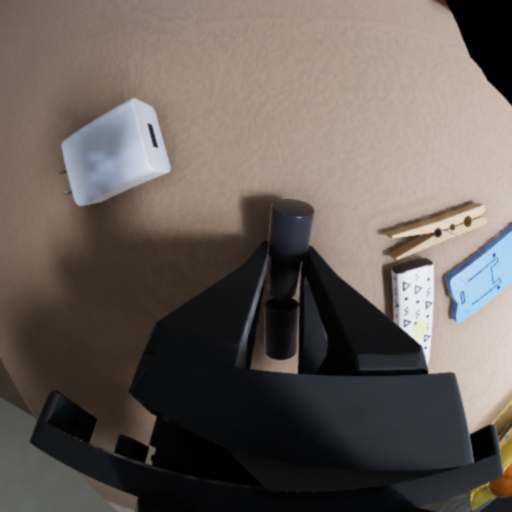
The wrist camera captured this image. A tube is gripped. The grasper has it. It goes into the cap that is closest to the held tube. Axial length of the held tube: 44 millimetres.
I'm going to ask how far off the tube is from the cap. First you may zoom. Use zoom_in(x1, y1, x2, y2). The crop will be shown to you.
zoom_in(190, 190, 350, 350)
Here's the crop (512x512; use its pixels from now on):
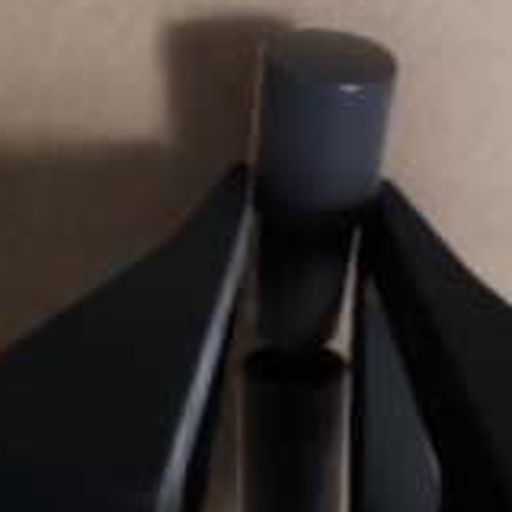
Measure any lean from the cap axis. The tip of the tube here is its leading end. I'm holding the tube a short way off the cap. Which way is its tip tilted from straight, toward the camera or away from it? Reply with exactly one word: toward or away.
away
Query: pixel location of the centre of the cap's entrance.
(292, 363)
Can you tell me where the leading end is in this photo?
(294, 321)
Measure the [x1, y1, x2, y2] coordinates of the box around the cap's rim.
[242, 342, 342, 387]
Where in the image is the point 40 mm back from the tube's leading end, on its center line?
(327, 79)
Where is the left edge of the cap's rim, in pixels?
(242, 363)
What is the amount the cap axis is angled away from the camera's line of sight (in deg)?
63.4°
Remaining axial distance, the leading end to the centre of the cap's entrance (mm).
7.3 mm
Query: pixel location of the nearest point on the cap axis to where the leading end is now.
(293, 320)
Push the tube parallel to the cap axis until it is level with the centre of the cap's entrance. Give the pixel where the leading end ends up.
(294, 364)
